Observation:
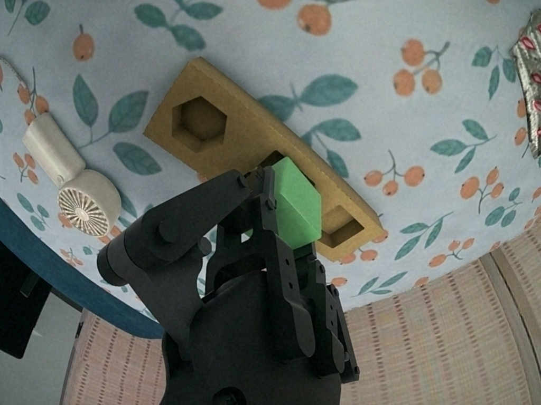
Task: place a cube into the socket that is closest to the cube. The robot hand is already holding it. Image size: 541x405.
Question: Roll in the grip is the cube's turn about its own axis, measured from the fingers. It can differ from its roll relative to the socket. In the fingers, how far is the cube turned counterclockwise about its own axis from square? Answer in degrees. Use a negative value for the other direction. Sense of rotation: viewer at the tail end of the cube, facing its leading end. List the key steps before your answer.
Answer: Across its leading end, its midline runs from (264, 170) to (299, 207)
Square in the fingers, that would run from (266, 168) to (297, 208)
So it's rolled about 7° counterclockwise
Answer: 7
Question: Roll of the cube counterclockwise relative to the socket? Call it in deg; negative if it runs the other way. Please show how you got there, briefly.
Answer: Across its leading end, its midline runs from (264, 170) to (299, 207)
Matched to the socket, that would run from (262, 171) to (302, 206)
So it's rolled about 6° clockwise
Answer: -6
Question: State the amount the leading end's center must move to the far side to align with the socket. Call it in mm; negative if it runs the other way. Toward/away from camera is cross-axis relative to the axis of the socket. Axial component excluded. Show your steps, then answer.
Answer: Leading end at (282, 189), socket at (276, 184)
Gap along the axis ≈ 4.7 mm
Pushed straight in, it lands at (282, 185)
Its miss has a component of 1.0 px to the far side
Scale that way ≈ 1.18 px/mm
Offset = 1.0 / 1.18 = 0.8 mm
Answer: -0.8
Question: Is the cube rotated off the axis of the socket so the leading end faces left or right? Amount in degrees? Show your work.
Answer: Leading end at (282, 189)
20 mm back along its center line: (279, 209)
If it were straight, that would be at (283, 209)
The difference has a component of 4.5 px left
At about 1.66 px/mm, that's 4.5 / 1.66 = 2.7 mm
Its tail end leans asin(2.7 / 20) = 8° that way, so its leading end points right
Answer: right, 8°
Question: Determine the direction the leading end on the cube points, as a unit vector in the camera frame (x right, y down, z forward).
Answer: [0.15, -0.63, 0.76]
